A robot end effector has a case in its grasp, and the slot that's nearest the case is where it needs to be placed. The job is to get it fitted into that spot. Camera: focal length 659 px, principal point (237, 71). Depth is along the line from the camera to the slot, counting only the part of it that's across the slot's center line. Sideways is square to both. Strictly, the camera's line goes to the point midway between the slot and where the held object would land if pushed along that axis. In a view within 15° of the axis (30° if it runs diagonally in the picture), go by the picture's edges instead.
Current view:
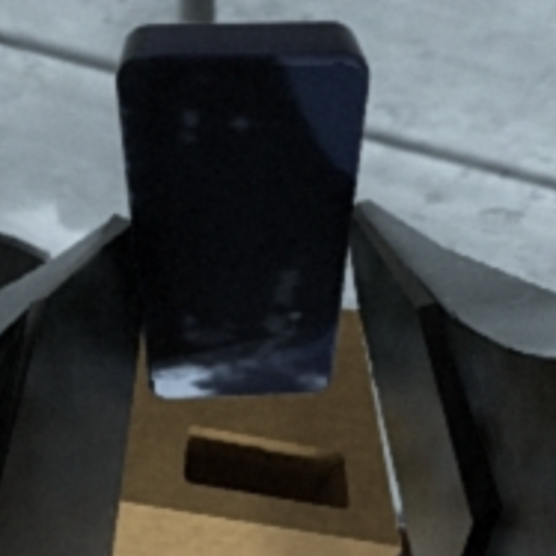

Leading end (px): (239, 372)
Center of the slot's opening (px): (267, 466)
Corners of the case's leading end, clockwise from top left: (158, 350), (317, 345), (325, 396), (154, 402)
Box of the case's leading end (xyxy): [154, 345, 325, 402]
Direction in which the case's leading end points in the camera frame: [0.00, 0.86, 0.51]
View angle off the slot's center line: 34°
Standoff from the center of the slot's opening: 27.0 mm
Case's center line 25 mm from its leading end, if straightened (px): (271, 300)
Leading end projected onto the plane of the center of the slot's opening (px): (209, 438)
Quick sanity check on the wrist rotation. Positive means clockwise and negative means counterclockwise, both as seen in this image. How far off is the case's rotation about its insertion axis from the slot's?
-3°
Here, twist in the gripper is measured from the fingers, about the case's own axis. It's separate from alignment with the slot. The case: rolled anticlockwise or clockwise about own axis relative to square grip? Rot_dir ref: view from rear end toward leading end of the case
Anticlockwise
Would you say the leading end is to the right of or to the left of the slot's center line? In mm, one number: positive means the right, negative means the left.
-15.3
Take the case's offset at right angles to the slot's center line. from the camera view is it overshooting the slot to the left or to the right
to the left
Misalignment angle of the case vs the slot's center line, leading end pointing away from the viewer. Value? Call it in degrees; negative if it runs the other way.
+7
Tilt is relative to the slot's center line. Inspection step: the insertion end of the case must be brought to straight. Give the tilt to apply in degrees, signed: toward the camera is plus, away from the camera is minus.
7°
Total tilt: 15°
